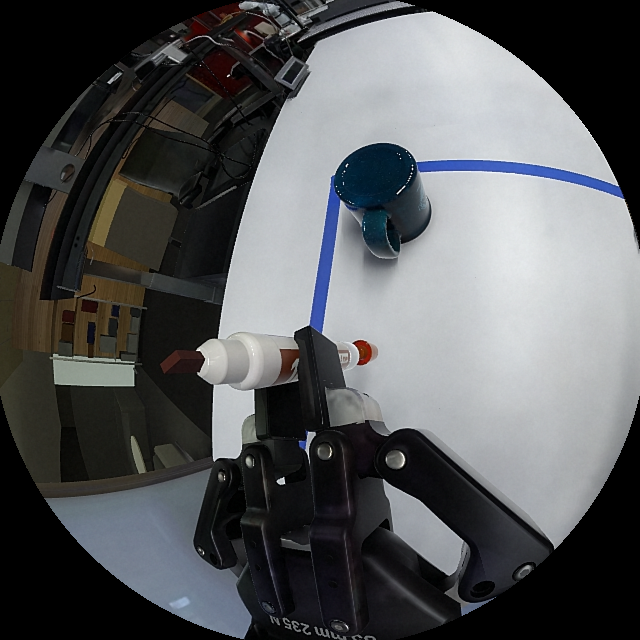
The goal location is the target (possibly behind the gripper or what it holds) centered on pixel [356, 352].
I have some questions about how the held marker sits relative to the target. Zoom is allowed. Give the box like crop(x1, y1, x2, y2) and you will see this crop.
crop(310, 310, 410, 410)
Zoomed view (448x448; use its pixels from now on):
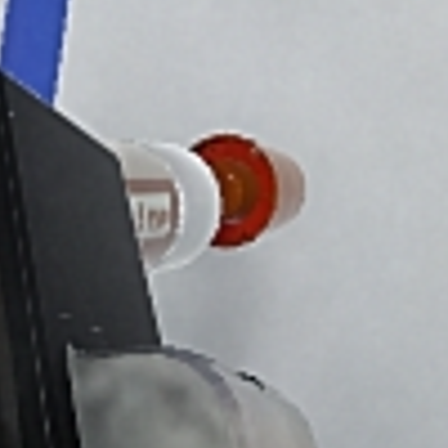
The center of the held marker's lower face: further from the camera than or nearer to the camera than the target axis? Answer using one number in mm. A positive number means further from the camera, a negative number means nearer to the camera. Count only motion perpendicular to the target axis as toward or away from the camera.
0
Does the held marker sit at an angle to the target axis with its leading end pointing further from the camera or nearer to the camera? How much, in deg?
6° further
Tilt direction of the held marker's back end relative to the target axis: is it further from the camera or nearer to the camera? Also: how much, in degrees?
6° nearer
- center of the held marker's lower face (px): x=160, y=206
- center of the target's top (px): x=210, y=192
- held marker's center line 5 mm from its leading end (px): x=148, y=207
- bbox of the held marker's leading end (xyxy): [102, 143, 221, 269]
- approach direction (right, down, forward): [0.53, 0.12, 0.84]
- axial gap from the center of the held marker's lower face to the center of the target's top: 18 mm
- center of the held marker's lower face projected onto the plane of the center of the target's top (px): x=210, y=203
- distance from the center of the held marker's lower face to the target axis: 2 mm
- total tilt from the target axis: 6°
